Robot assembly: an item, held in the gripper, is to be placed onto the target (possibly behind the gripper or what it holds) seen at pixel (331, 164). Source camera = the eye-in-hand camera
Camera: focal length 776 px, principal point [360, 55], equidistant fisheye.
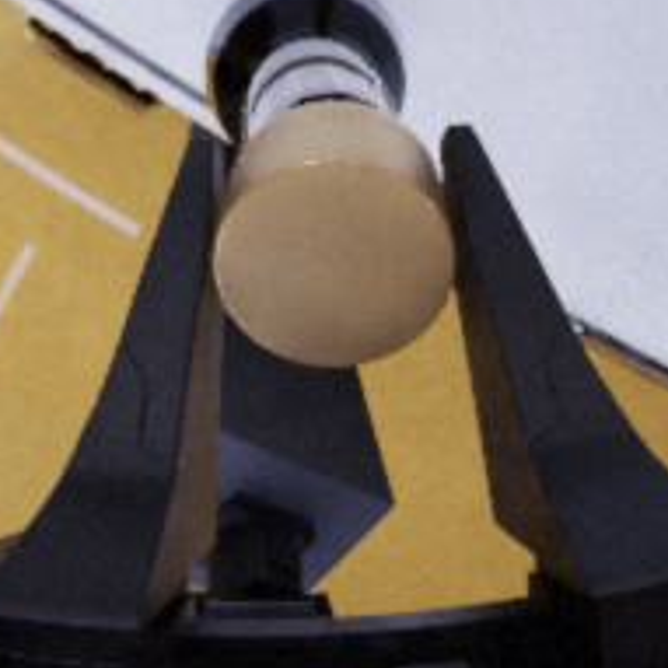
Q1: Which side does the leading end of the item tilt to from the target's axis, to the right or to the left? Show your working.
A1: Leading end at [334, 200]
20 mm back along its center line: [338, 258]
If it were straight, that would be at [350, 247]
The difference has a component of 14.6 px to the left
At about 6.59 px/mm, that's 14.6 / 6.59 = 2.2 mm
Its rear end leans asin(2.2 / 20) = 6° that way, so its leading end points to the right
So: right
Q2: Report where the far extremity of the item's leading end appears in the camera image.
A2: [365, 286]
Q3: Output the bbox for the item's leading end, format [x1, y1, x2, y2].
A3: [228, 98, 440, 290]
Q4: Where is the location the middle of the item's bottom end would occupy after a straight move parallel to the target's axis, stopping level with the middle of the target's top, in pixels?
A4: [323, 165]
